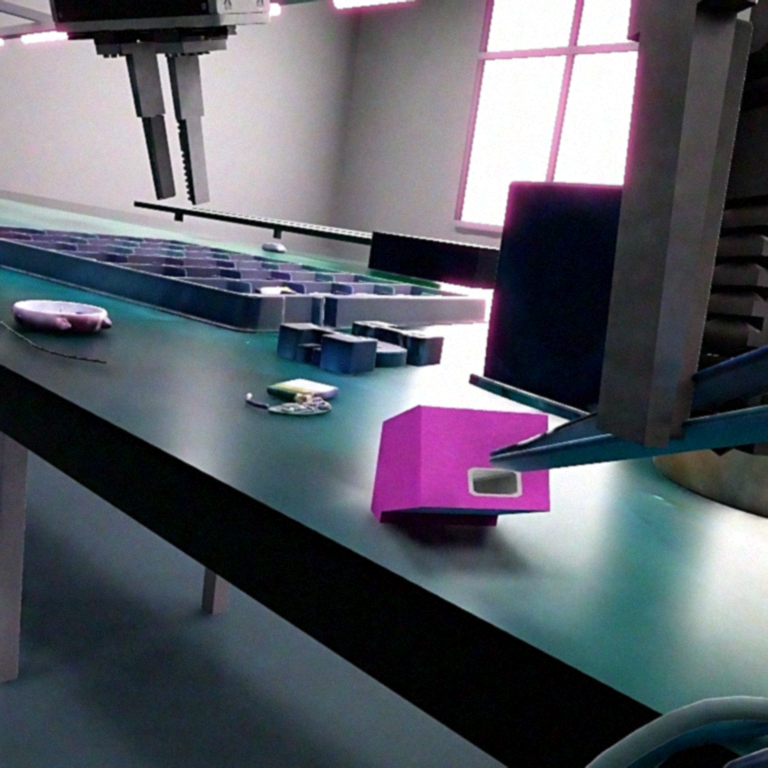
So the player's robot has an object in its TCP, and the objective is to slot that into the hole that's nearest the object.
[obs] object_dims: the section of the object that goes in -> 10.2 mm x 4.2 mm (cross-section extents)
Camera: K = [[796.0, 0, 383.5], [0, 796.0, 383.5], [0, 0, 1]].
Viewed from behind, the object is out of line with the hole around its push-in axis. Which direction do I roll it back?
Counterclockwise
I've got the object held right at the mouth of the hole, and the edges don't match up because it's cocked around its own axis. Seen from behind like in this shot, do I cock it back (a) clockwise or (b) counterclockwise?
b
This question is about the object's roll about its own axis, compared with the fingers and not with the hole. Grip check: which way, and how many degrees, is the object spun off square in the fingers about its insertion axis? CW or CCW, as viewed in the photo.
CW 9°
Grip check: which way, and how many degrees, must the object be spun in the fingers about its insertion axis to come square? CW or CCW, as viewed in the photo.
CCW 9°
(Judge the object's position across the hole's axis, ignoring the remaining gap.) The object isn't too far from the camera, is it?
No, it isn't.
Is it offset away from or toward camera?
Toward
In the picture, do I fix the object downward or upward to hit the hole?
Fix it downward in the picture.
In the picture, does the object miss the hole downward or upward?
It misses upward in the picture.
